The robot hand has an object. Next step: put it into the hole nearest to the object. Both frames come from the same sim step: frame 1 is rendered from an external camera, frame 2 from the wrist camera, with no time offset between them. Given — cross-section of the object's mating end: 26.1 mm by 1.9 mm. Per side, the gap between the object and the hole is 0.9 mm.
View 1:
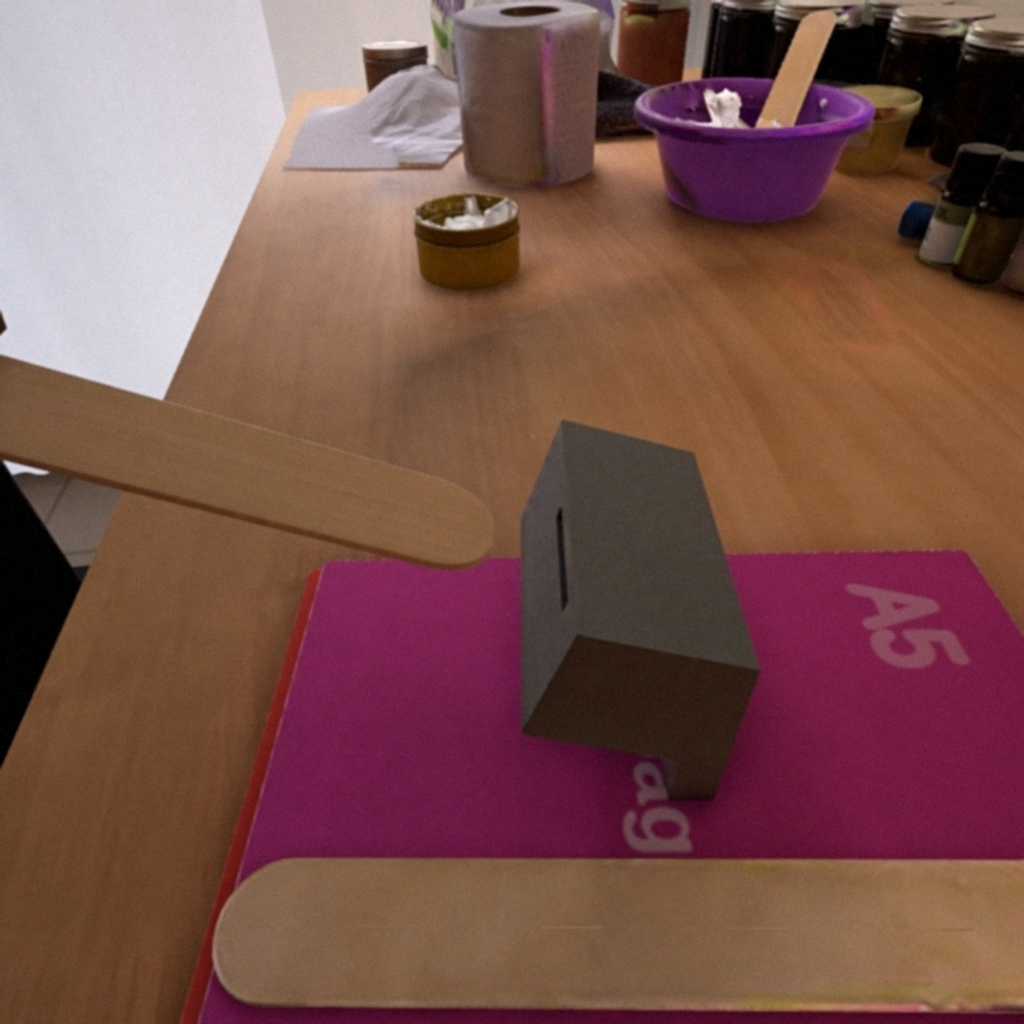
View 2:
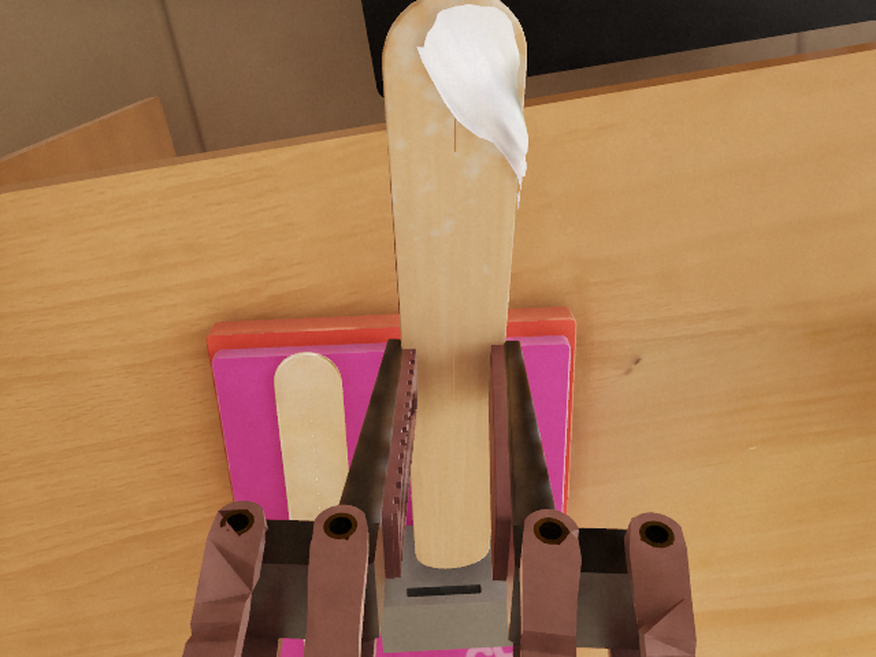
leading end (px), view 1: (494, 536)
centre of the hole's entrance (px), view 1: (561, 556)
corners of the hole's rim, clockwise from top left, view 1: (561, 504), (568, 602), (561, 614), (556, 516)
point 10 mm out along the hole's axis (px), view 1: (515, 546)
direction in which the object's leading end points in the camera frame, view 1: [0.93, 0.27, 0.24]
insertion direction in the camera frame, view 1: [0.96, 0.21, 0.19]
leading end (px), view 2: (452, 566)
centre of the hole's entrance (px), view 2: (443, 590)
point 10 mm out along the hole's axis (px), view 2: (443, 576)
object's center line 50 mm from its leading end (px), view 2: (453, 491)
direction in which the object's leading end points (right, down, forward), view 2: [0.00, 0.69, 0.72]
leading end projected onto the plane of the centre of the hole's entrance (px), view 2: (451, 586)
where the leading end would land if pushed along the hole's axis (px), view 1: (558, 550)
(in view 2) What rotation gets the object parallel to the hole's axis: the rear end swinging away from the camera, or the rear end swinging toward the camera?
away
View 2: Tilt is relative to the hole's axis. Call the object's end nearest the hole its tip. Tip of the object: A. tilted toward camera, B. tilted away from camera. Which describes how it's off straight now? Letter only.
B
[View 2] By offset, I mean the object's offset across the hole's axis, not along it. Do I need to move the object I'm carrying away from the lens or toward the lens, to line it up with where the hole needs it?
I need to move it toward the lens.
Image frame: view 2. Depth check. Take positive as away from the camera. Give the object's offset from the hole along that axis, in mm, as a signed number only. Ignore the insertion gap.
+1.8
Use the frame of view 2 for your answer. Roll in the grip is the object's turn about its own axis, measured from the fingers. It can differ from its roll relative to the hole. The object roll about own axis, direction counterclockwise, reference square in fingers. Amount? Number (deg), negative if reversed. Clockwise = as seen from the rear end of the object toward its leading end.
8
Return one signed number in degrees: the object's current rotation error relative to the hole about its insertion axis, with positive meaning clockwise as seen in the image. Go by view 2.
-2
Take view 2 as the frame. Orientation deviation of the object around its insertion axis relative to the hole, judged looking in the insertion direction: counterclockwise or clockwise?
counterclockwise
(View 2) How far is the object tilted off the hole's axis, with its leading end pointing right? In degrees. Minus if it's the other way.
0
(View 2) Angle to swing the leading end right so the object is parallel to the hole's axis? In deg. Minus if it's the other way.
0
